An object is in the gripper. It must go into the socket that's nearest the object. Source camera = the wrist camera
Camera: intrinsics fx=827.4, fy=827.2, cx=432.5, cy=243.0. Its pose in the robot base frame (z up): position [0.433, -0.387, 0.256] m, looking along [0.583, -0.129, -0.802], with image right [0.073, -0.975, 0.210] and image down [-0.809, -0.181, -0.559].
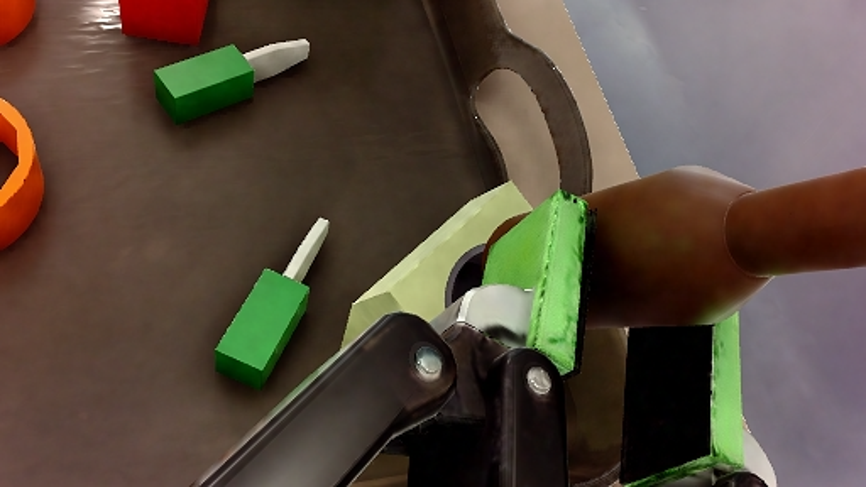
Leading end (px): [533, 271]
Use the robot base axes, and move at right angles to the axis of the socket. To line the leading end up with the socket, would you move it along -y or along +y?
-y
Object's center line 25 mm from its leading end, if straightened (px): [597, 252]
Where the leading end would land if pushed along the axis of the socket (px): [462, 293]
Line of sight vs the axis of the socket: 31.1°
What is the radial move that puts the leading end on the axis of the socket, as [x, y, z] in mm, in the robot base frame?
[0.9, -11.9, -3.2]
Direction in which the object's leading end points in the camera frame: [-0.38, 0.11, 0.92]
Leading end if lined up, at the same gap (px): [576, 284]
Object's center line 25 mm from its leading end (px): [592, 261]
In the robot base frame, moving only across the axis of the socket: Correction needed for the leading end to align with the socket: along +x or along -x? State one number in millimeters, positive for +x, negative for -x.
1
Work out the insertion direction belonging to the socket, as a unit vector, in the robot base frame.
[0.33, 0.27, -0.91]
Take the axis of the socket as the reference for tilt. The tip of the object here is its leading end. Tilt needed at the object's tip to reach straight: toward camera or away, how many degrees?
Toward, 4.2°
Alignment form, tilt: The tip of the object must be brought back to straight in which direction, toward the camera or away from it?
The tip must be brought back 4.2° toward the camera.
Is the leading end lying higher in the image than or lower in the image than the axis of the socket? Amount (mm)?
6 mm higher
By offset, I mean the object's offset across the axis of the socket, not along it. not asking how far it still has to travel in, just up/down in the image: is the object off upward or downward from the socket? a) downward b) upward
b
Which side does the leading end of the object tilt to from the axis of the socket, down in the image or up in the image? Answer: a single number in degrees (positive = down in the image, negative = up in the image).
-3.9
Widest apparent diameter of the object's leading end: 118 px
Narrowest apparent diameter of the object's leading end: 102 px
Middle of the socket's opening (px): [500, 303]
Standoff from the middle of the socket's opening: 37 mm
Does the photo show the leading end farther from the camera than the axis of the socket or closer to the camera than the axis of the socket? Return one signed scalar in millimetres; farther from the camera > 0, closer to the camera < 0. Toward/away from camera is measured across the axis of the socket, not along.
-11
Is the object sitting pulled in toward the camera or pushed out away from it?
Pulled in toward the camera, 11 mm.
